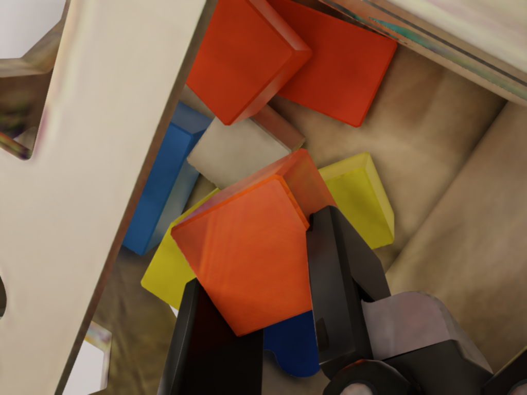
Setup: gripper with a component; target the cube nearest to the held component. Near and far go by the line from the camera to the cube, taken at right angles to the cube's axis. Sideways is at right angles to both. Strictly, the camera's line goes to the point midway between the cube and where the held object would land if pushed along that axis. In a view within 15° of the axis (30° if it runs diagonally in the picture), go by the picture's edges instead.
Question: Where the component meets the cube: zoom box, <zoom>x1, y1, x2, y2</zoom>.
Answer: <zoom>210, 20, 520, 330</zoom>
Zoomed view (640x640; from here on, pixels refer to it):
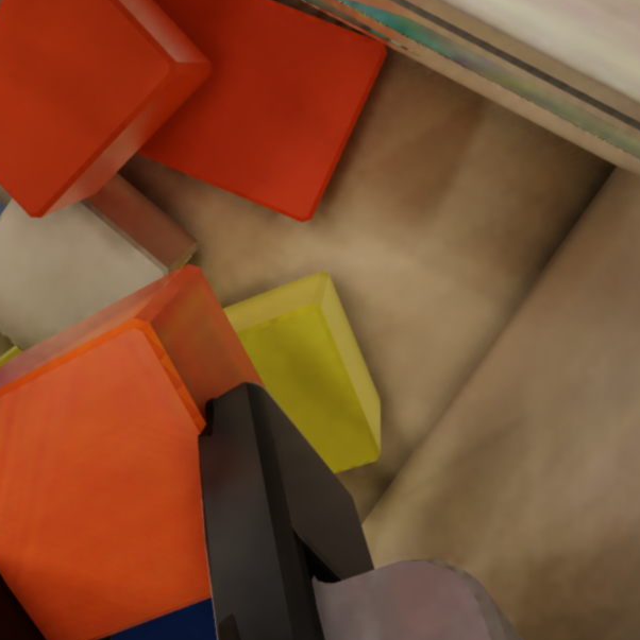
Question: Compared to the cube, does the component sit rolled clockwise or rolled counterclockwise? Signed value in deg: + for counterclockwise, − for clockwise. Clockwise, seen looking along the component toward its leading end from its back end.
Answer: 6
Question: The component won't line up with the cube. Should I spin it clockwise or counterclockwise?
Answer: Spin it 6° clockwise.
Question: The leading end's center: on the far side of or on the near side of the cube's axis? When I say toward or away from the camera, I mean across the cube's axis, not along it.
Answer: near side
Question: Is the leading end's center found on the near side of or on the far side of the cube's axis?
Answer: near side
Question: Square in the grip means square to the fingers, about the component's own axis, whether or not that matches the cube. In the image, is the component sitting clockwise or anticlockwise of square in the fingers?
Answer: clockwise
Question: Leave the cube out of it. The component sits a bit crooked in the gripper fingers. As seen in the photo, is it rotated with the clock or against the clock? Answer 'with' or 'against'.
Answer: with
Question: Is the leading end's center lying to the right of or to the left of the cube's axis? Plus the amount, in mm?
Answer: left, 15 mm
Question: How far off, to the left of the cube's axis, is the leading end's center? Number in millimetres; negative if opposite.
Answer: 15
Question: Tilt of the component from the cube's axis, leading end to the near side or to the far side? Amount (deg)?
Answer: 0°
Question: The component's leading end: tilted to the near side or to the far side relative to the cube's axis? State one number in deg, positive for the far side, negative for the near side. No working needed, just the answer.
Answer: 0
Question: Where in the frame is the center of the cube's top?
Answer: (268, 410)
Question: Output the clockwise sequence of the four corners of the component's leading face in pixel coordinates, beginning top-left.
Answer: (9, 358), (196, 258), (307, 459), (115, 539)
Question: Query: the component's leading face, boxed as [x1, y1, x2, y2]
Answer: [9, 258, 307, 539]
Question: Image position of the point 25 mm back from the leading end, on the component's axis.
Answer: (100, 488)
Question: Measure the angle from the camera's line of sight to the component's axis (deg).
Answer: 23°
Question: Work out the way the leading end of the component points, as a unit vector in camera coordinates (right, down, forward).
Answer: [0.26, -0.29, 0.92]
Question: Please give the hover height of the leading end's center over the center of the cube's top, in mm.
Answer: 40 mm
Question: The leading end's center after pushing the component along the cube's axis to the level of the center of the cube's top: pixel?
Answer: (206, 327)
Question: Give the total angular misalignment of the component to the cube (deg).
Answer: 0°
